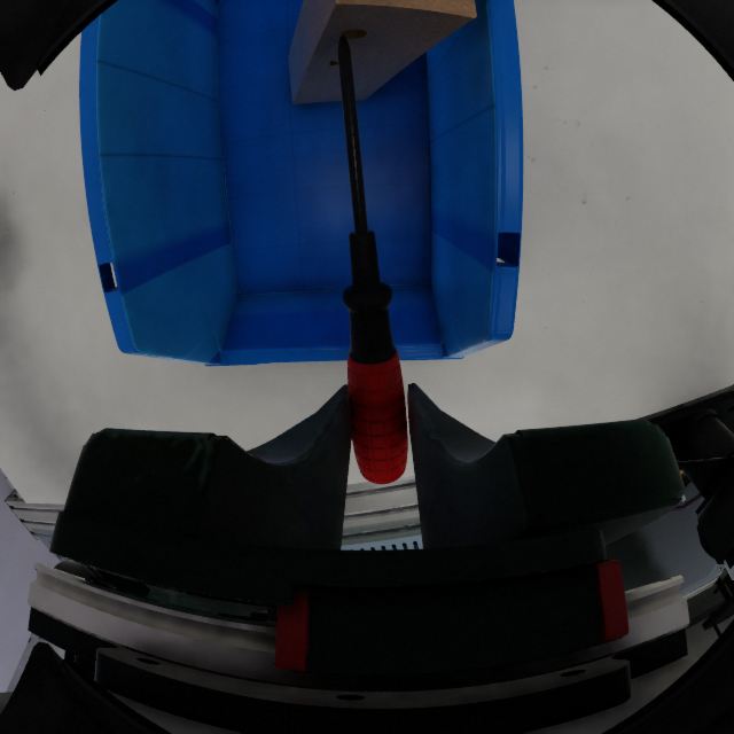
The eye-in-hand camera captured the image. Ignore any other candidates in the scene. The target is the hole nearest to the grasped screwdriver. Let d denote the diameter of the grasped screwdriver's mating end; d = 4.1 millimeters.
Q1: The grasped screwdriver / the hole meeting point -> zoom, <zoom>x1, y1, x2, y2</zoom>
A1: <zoom>290, 0, 420, 130</zoom>
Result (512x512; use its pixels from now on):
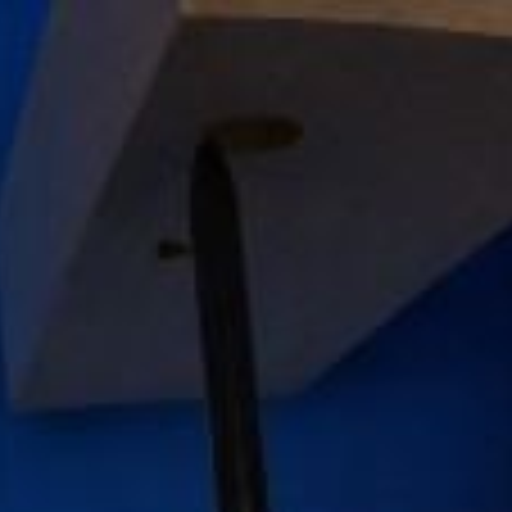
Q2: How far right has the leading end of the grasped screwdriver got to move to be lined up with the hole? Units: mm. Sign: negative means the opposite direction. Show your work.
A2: Leading end at (206, 142), hole at (250, 135)
Gap along the axis ≈ 2.1 mm
Pushed straight in, it lands at (204, 120)
Its miss has a component of 44.0 px left
Scale that way ≈ 13.06 px/mm
Offset = 44.0 / 13.06 = 3.4 mm
Answer: 3.4
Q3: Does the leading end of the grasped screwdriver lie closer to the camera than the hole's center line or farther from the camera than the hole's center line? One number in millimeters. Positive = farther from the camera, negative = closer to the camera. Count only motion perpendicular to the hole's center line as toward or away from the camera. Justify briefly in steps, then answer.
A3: Leading end at (206, 142), hole at (250, 135)
Gap along the axis ≈ 2.1 mm
Pushed straight in, it lands at (204, 120)
Its miss has a component of 18.5 px closer to the camera
Scale that way ≈ 4.6 px/mm
Offset = 18.5 / 4.6 = 4.0 mm
Answer: -4.0
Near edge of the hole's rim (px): (249, 116)
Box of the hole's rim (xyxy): [197, 115, 303, 153]
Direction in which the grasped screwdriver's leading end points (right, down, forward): [-0.09, -0.87, -0.48]
